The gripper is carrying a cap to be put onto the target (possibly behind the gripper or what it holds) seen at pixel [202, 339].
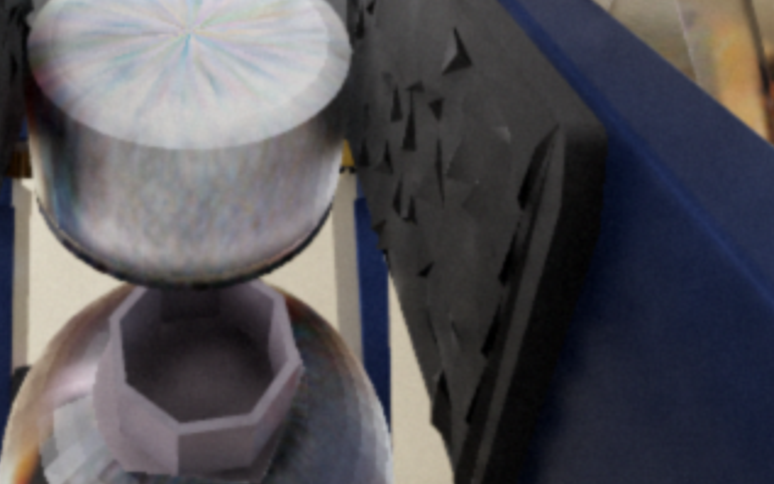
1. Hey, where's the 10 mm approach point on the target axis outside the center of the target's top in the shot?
(204, 303)
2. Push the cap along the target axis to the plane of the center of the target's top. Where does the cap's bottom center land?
(182, 333)
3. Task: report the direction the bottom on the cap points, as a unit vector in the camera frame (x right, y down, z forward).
[-0.03, 0.77, 0.63]
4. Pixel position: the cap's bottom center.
(185, 170)
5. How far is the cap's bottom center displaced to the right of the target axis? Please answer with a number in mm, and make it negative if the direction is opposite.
-2.8
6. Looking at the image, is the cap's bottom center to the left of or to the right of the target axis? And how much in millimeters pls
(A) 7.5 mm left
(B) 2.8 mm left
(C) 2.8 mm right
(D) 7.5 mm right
B
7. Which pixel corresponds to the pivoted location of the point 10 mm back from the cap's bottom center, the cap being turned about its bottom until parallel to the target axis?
(186, 109)
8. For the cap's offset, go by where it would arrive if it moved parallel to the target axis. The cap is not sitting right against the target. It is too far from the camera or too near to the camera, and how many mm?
Too far from the camera, by 0.8 mm.
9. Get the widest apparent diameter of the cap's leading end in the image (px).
300 px
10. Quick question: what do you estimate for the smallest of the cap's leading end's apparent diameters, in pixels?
215 px
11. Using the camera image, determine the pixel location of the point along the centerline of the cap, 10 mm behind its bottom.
(186, 98)
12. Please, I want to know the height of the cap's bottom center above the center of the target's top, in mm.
37.1 mm
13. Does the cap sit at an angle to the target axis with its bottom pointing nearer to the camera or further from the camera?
nearer
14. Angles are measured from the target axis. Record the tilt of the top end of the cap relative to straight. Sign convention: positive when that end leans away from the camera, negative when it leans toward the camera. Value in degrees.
8°
